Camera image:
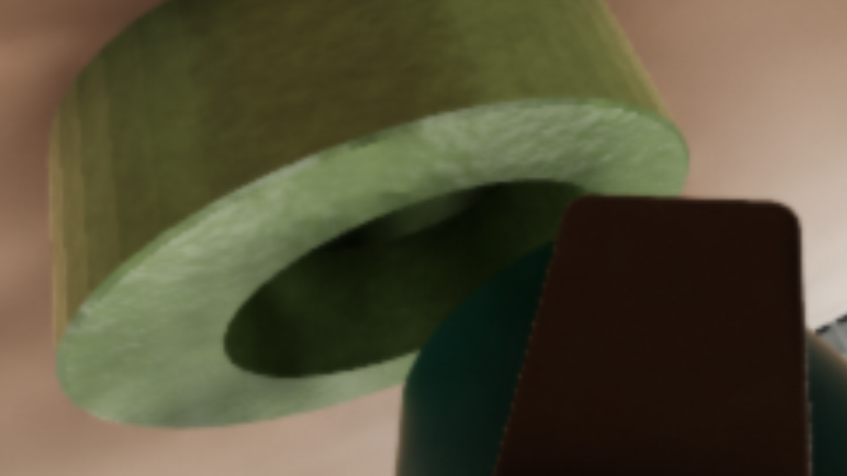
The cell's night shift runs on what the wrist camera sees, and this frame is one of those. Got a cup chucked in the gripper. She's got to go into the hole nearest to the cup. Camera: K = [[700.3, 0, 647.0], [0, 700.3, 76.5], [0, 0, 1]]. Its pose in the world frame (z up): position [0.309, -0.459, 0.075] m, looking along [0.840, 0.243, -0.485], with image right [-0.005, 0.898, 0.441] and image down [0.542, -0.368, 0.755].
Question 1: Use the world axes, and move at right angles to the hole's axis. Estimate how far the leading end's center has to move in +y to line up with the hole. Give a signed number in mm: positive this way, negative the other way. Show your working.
Move right ≈ -13.0 mm, along [0.08, 1.00, 0.00]
Move away from the camera ≈ 5.7 mm, along [1.00, -0.08, 0.00]
y: -13.0 × 1.0 + 5.7 × -0.08 = -13.5 mm
Answer: -13.5
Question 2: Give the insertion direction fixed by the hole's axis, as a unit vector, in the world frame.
[0.00, 0.00, -1.00]
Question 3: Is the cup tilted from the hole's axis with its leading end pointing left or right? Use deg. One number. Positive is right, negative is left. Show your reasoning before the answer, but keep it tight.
Leading end at (542, 329)
10 mm back along its center line: (577, 382)
If it were straight, that would be at (567, 392)
The difference has a component of 11.8 px right
At about 7.1 px/mm, that's 11.8 / 7.1 = 1.7 mm
Its back end leans asin(1.7 / 10) = 10° that way, so its leading end points left
Answer: -10
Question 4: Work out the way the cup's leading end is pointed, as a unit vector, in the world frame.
[0.16, -0.18, -0.97]
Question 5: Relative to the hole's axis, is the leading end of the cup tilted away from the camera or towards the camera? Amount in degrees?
10° away
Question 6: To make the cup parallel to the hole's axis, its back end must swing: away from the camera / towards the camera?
Away
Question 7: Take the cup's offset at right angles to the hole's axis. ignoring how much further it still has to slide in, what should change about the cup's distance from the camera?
make it farther
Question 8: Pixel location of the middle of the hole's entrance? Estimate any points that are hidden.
(435, 285)
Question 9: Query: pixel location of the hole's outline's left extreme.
(238, 368)
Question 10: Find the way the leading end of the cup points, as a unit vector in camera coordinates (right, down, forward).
[-0.59, -0.58, 0.56]
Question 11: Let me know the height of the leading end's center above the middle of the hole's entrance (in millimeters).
15.5
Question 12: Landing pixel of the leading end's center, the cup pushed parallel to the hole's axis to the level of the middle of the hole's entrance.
(507, 241)
